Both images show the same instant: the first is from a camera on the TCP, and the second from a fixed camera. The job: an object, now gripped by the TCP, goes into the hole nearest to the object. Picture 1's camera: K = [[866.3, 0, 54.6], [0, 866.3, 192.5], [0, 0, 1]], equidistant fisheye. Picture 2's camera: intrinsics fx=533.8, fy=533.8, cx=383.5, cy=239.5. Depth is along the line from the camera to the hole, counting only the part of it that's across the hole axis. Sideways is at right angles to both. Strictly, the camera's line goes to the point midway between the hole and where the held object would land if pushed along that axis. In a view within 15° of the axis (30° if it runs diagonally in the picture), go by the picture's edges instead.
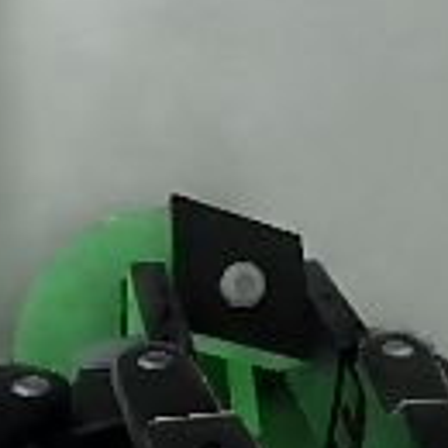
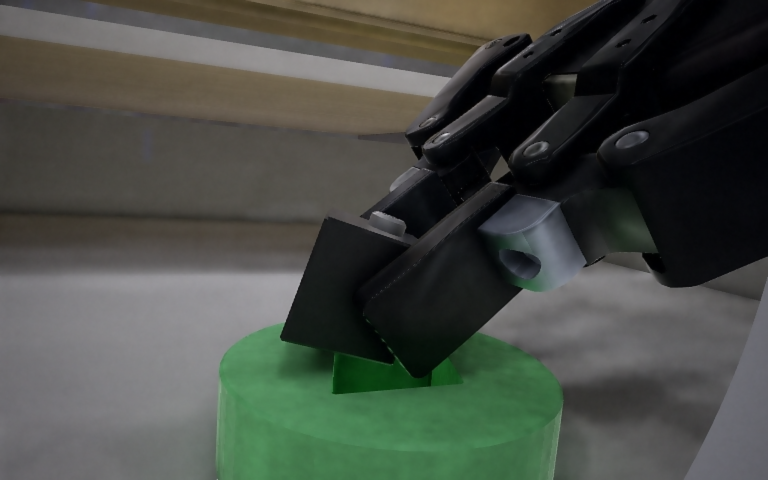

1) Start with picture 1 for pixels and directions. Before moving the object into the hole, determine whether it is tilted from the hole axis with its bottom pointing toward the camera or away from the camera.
Away
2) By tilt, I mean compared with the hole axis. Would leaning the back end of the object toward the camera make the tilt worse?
Yes
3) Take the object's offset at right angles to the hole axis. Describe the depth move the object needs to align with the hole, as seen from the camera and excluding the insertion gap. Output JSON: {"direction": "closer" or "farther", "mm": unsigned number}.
{"direction": "closer", "mm": 12}
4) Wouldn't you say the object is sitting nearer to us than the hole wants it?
No
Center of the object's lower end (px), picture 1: (217, 297)
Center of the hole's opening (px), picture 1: (188, 355)
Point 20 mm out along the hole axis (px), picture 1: (212, 317)
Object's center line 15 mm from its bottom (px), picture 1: (232, 285)
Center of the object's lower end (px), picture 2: (336, 333)
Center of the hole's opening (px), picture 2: (391, 361)
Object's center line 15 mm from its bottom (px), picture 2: (360, 269)
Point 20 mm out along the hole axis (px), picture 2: (398, 271)
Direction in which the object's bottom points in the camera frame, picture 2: [-0.36, 0.93, 0.10]
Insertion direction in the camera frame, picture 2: [-0.08, 0.99, 0.14]
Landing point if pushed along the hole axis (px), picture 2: (334, 354)
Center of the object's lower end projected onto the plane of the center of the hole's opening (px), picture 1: (211, 306)
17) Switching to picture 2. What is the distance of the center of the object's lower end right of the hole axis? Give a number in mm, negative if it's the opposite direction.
-12
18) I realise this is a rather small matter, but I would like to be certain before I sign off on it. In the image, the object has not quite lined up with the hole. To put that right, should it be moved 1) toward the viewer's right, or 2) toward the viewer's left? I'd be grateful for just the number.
1
